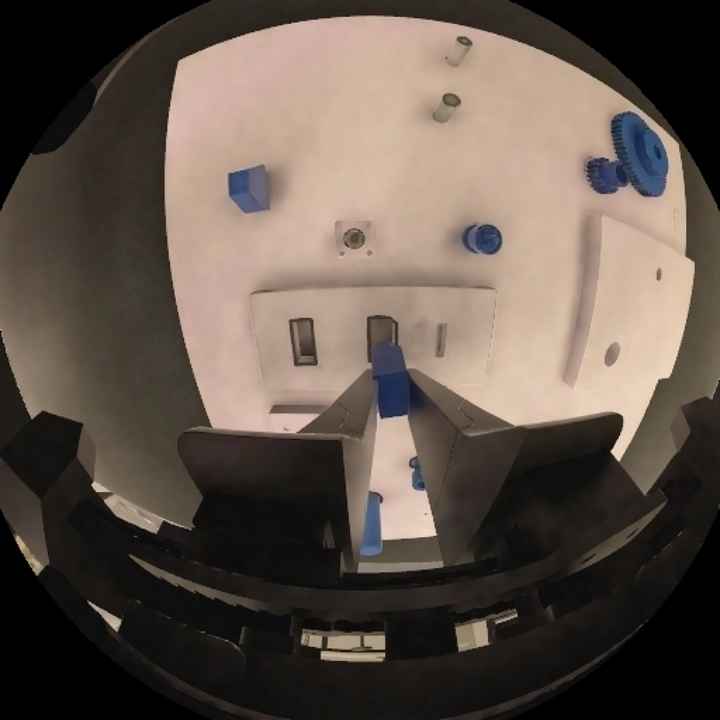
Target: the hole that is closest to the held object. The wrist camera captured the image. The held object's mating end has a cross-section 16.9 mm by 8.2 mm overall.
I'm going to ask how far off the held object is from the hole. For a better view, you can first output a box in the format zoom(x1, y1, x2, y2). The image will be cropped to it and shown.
zoom(310, 280, 460, 430)
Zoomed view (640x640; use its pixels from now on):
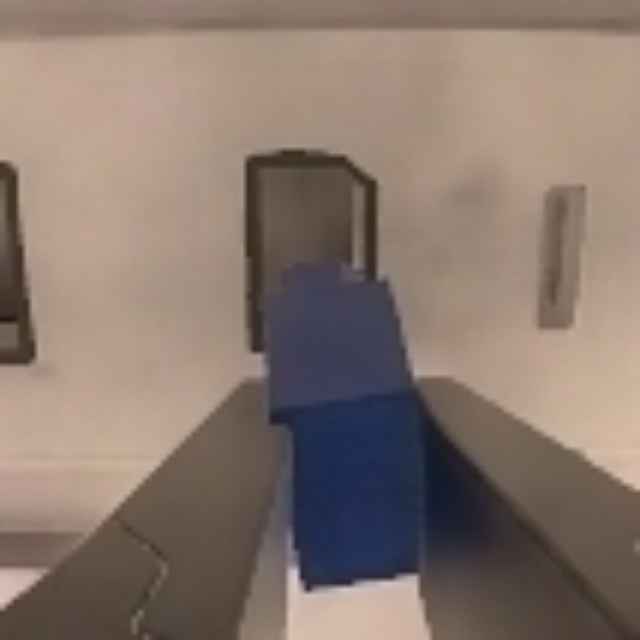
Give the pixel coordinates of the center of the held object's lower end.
(331, 331)
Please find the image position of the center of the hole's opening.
(312, 254)
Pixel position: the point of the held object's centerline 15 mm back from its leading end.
(345, 418)
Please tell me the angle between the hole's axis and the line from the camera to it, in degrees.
20
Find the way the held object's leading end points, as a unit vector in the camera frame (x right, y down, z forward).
[0.00, -0.55, 0.84]
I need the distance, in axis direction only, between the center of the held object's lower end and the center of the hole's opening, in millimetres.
7.2
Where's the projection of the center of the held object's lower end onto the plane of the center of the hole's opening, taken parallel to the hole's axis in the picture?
(326, 304)
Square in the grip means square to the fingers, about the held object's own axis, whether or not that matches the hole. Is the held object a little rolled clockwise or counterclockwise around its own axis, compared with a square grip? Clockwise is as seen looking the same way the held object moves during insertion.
counterclockwise
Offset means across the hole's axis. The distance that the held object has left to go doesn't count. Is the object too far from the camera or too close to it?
Too far from the camera, by 6.0 mm.
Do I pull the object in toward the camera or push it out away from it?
Pull it in toward the camera, 6.0 mm.
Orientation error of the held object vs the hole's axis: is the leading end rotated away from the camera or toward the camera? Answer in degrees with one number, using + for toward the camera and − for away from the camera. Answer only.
+9
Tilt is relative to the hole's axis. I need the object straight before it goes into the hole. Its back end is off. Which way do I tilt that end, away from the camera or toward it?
Toward the camera.
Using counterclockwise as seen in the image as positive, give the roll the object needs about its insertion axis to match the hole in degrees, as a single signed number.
-9
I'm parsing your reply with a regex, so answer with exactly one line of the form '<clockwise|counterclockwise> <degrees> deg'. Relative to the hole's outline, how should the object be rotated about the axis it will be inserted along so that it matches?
clockwise 9 deg
